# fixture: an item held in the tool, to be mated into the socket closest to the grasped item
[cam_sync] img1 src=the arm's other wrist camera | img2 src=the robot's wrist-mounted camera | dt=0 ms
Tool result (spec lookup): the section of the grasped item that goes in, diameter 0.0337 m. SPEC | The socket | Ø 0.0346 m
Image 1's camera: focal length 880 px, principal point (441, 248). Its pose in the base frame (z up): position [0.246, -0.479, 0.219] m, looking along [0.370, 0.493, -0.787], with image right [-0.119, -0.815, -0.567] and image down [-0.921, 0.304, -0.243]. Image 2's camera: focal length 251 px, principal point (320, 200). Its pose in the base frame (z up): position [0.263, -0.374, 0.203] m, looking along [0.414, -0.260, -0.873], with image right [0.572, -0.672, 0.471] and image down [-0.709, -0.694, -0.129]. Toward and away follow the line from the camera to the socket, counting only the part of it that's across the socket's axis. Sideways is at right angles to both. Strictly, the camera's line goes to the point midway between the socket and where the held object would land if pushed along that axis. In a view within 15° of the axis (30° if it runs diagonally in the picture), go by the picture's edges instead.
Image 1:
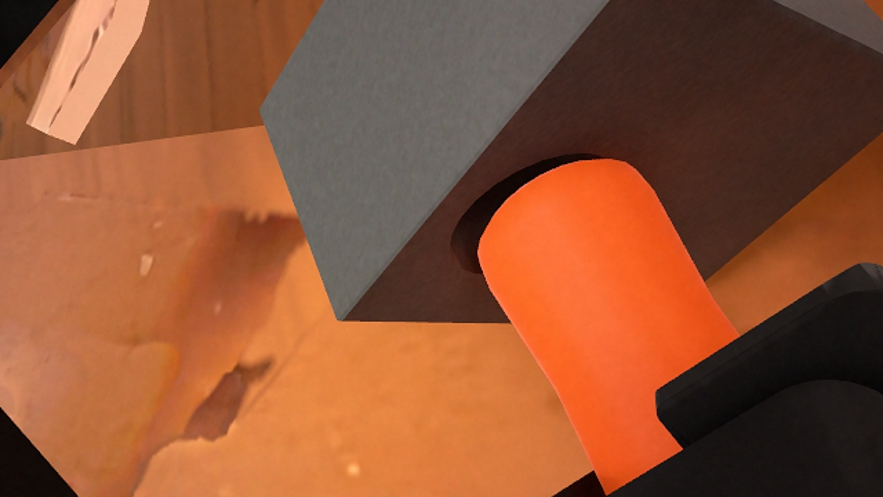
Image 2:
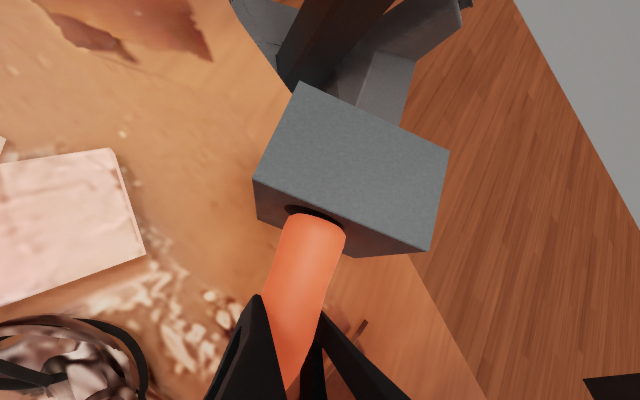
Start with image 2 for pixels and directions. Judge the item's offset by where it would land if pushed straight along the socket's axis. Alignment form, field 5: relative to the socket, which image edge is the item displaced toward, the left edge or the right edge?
Right edge
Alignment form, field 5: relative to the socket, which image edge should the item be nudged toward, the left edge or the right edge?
Left edge
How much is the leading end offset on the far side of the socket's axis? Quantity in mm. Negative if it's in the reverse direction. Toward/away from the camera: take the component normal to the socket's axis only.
2
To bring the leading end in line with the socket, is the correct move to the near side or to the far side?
near side
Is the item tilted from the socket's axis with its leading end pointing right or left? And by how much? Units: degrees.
1° left
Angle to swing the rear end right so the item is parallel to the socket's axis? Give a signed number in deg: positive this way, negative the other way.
-1
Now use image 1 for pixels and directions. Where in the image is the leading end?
(554, 213)
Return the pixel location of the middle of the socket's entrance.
(536, 218)
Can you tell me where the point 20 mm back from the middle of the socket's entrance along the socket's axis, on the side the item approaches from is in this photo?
(584, 305)
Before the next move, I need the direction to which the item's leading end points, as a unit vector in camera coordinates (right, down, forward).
[-0.38, -0.77, 0.52]
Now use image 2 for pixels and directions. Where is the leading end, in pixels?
(318, 223)
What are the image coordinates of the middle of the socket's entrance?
(313, 218)
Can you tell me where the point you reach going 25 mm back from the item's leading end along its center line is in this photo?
(302, 268)
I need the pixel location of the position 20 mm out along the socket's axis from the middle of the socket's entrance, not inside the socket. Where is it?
(300, 254)
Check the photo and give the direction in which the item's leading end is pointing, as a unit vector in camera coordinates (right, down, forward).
[0.32, -0.90, 0.31]
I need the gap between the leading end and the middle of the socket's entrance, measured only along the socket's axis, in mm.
1
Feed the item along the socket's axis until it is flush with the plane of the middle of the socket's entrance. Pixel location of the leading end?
(318, 221)
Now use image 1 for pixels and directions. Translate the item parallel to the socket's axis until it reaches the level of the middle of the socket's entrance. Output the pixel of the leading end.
(551, 207)
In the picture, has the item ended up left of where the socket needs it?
No
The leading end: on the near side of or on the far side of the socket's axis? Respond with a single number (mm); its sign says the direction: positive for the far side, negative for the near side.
-1
